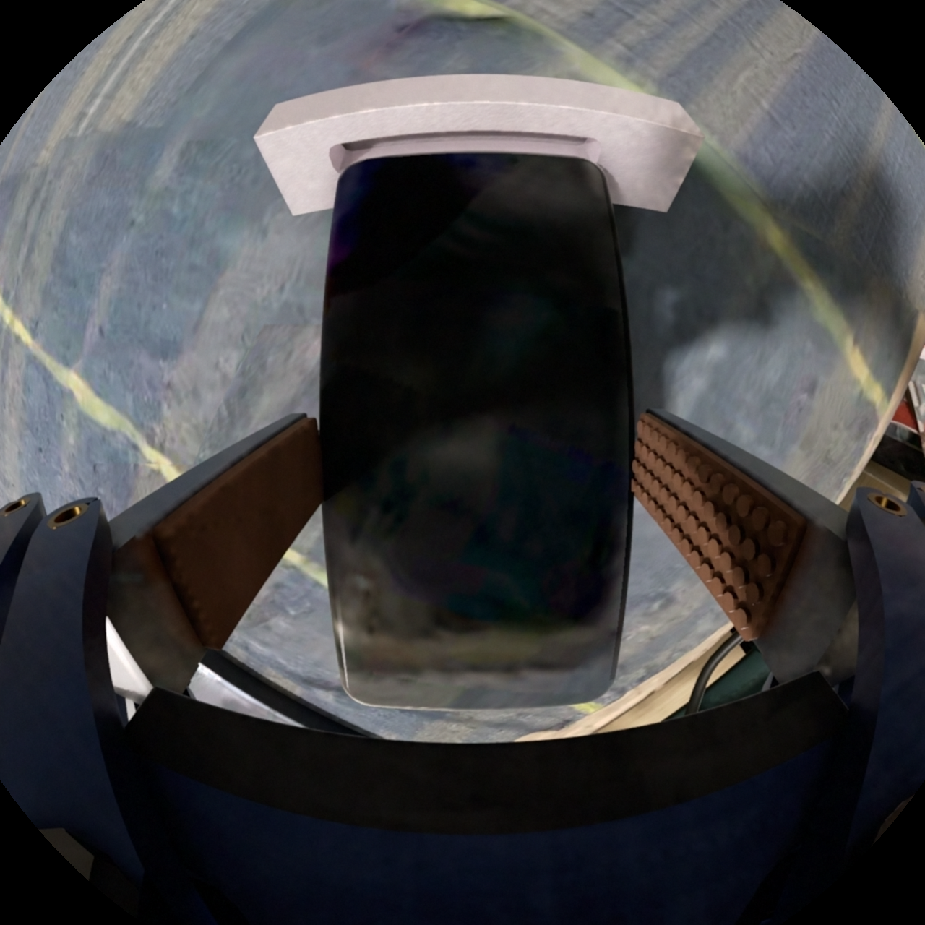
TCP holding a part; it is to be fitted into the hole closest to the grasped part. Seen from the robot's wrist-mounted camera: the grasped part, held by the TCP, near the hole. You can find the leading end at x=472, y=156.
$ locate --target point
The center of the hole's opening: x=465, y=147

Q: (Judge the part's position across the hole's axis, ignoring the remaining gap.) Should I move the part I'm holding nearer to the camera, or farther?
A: I should move it nearer.
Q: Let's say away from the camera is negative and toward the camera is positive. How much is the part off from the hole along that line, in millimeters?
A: -2.6 mm
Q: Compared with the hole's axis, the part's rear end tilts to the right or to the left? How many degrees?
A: left, 1.1°
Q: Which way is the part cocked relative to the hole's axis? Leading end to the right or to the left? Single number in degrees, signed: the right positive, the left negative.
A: 1.1
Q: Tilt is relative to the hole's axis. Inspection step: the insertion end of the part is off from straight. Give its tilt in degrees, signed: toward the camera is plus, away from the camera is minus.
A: 14.2°
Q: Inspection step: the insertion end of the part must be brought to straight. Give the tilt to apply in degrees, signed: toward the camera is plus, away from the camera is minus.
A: -14.2°
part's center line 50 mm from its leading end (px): x=476, y=305
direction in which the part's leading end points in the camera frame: [-0.01, -1.00, -0.05]
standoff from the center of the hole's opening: 1.8 mm
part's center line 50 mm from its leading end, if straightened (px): x=479, y=279
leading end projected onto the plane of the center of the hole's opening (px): x=471, y=153
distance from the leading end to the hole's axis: 3.2 mm
